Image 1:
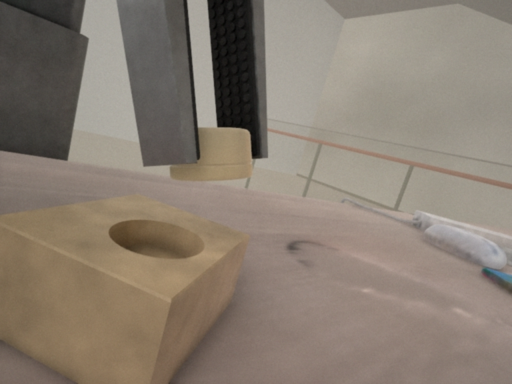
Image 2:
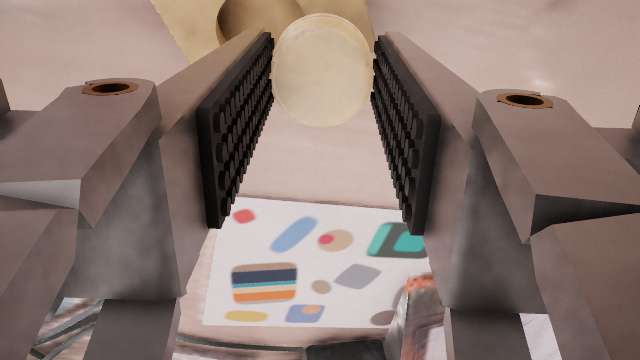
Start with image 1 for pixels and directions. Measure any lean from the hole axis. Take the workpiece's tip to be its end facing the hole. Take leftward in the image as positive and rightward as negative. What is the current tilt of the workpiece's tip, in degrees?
-16°
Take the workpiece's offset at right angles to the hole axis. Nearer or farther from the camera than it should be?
farther
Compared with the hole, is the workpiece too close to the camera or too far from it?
Too far
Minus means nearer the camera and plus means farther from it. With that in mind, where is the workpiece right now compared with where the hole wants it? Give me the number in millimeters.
+12.2 mm
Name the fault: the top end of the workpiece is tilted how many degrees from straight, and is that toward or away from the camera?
5 degrees away from the camera
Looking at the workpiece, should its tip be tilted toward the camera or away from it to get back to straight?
away
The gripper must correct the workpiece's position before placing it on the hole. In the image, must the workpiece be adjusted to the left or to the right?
To the left
